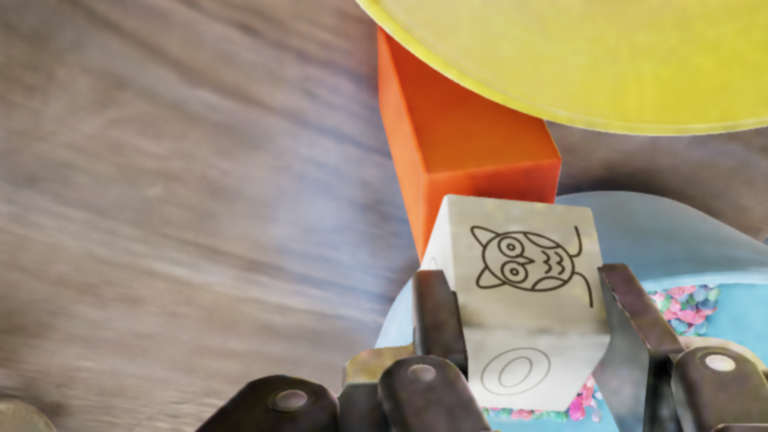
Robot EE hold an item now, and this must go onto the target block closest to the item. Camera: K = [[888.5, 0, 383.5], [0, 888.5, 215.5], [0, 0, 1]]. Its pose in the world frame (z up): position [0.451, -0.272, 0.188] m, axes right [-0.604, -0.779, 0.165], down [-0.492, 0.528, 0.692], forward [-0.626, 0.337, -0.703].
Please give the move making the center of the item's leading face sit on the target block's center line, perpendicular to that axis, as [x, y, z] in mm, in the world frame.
[0.8, -0.3, 0.0]

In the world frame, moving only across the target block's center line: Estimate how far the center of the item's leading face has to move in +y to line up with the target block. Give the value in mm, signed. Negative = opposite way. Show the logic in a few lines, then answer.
Move right ≈ 0.0 mm, along [-0.33, -0.94, 0.00]
Move away from the camera ≈ -0.8 mm, along [-0.94, 0.33, 0.00]
y: 0.0 × -0.94 + -0.8 × 0.33 = -0.3 mm
Answer: -0.3

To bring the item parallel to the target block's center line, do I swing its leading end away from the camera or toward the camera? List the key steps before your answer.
Leading end at [499, 244]
20 mm back along its center line: [509, 327]
If it were straight, that would be at [525, 319]
The difference has a component of 3.9 px away from the camera
At about 3.09 px/mm, that's 3.9 / 3.09 = 1.3 mm
Its tail end leans asin(1.3 / 20) = 4° that way, so its leading end points toward the camera
Answer: away

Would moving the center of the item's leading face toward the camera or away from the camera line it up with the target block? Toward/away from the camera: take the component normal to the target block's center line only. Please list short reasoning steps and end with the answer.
Leading end at [499, 244], target block at [489, 218]
Gap along the axis ≈ 7.1 mm
Pushed straight on, it lands at [490, 220]
Its miss has a component of 2.7 px away from the camera
Scale that way ≈ 3.2 px/mm
Offset = 2.7 / 3.2 = 0.8 mm
Answer: toward

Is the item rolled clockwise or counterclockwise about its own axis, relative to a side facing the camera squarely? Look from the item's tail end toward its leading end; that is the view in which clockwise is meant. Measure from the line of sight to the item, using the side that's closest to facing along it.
clockwise

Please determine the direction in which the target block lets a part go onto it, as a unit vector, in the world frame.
[0.00, 0.00, -1.00]

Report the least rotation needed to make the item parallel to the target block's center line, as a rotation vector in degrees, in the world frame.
[11, 0, 0]

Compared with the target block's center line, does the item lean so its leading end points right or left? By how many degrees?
right, 10°

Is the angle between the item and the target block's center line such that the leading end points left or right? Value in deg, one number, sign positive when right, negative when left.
10

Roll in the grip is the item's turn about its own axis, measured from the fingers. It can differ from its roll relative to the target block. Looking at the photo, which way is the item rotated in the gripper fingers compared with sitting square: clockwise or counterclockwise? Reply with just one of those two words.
clockwise

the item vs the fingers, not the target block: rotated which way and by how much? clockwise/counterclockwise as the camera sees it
clockwise, 9°

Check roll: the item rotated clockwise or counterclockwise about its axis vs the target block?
clockwise
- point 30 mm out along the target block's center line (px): [529, 329]
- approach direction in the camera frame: [-0.16, -0.69, 0.70]
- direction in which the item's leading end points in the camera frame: [-0.02, -0.78, 0.63]
